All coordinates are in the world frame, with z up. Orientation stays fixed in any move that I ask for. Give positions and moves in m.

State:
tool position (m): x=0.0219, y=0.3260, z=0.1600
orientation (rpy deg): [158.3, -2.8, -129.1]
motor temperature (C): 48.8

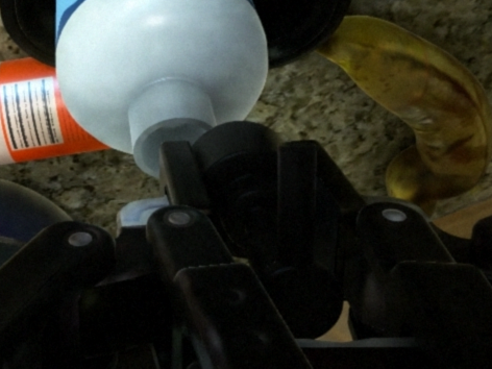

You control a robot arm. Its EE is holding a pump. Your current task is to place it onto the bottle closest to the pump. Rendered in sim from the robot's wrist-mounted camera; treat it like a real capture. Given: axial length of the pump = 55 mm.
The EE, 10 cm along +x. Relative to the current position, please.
x=0.1000, y=0.0000, z=0.0000
